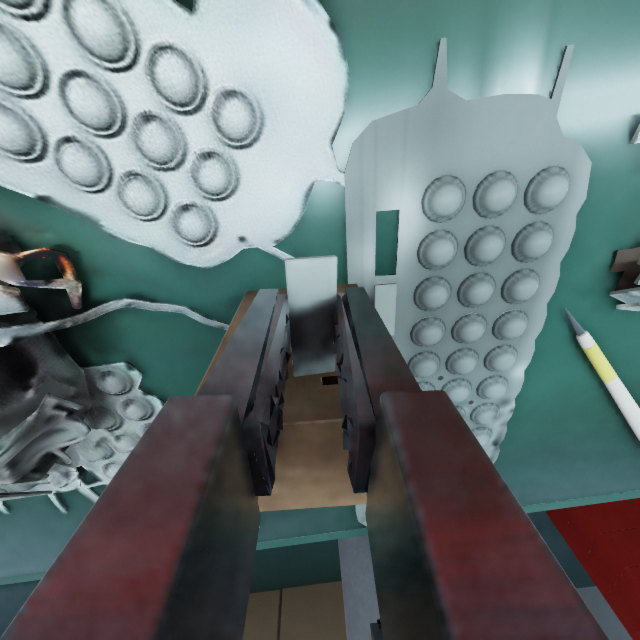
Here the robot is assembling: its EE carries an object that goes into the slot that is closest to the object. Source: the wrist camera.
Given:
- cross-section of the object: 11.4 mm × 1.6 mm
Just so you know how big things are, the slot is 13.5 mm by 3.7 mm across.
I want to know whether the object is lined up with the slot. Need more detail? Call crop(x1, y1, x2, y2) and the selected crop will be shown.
crop(230, 200, 450, 420)
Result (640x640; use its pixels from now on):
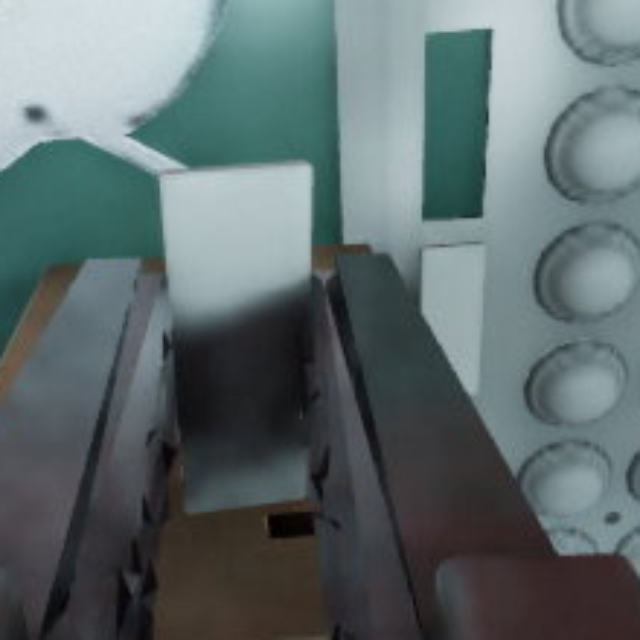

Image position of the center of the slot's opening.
(331, 521)

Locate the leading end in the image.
(245, 502)

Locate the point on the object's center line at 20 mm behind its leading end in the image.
(240, 311)

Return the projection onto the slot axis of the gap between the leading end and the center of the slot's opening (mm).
5.9

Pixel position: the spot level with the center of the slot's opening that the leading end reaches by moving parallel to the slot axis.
(250, 550)

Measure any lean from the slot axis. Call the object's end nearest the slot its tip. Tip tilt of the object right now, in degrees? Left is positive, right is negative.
+3°

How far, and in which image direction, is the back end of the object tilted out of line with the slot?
3° to the right

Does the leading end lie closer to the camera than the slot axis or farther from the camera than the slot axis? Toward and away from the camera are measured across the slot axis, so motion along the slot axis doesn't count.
Closer

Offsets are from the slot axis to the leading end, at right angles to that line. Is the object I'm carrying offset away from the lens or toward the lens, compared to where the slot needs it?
It's offset toward the lens.

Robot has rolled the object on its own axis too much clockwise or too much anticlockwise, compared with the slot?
anticlockwise

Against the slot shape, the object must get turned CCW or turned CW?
CW

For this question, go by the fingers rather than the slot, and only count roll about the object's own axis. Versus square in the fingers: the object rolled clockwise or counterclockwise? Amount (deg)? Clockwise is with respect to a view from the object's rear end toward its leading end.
10° counterclockwise

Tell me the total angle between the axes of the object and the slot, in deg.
3
